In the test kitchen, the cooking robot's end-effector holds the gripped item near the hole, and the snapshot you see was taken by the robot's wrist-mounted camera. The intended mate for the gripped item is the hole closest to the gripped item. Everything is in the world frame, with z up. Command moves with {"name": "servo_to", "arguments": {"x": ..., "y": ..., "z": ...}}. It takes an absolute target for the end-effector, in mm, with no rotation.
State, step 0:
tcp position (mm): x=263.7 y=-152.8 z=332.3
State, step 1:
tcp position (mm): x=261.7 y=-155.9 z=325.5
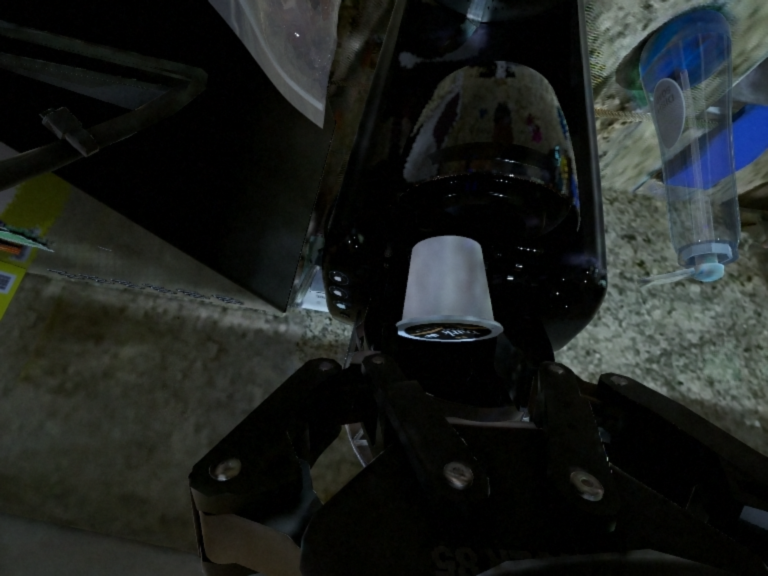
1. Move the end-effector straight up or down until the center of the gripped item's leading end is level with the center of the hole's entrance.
{"name": "servo_to", "arguments": {"x": 261.7, "y": -155.9, "z": 312.9}}
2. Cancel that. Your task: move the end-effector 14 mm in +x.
{"name": "servo_to", "arguments": {"x": 275.7, "y": -155.9, "z": 325.5}}
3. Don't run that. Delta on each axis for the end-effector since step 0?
x=-2.0 y=-3.1 z=-6.8
